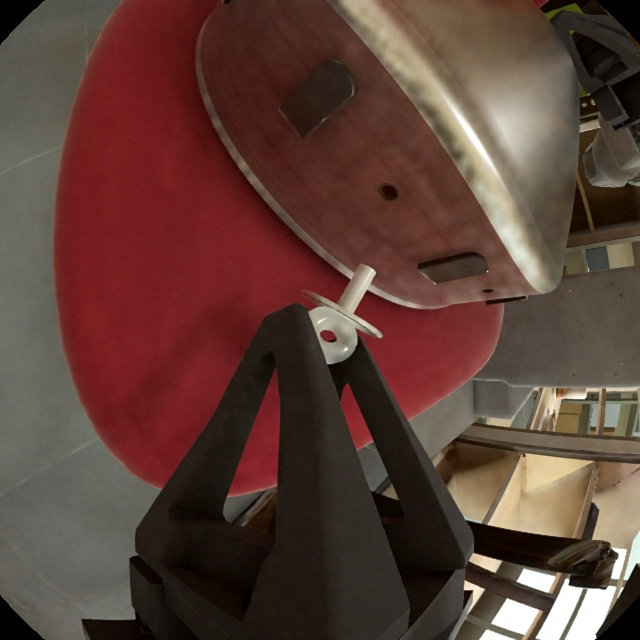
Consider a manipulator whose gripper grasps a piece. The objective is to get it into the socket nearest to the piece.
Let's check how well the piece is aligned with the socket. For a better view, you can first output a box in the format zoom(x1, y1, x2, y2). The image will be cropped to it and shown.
zoom(260, 140, 500, 380)
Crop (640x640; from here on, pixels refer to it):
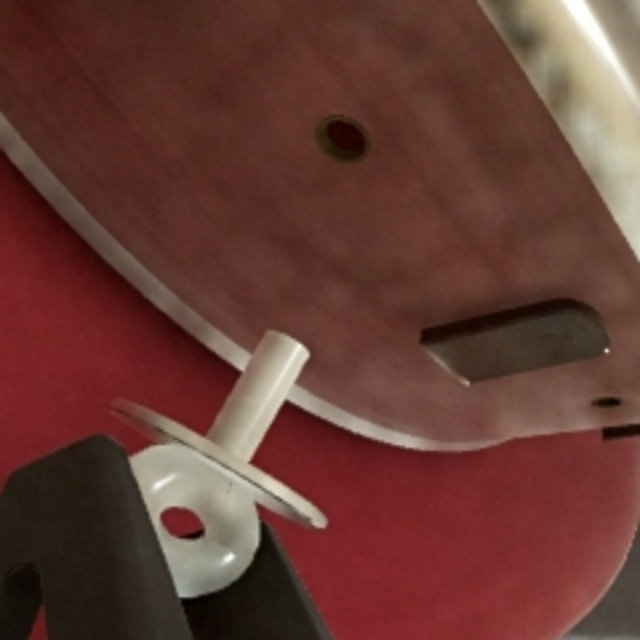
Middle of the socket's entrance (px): [342, 140]
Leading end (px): [287, 342]
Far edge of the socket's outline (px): [335, 156]
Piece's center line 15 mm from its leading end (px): [221, 458]
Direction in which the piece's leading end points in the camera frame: [0.50, -0.87, 0.01]
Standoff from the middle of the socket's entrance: 33.0 mm
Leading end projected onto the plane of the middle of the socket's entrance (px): [369, 172]

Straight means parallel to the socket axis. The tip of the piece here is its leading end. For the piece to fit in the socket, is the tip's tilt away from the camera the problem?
No

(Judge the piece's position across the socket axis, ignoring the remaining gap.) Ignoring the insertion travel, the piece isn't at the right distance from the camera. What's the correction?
Bring it closer to the camera.

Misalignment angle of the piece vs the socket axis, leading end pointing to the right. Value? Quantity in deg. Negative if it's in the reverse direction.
3

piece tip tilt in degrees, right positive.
3
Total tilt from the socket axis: 22°
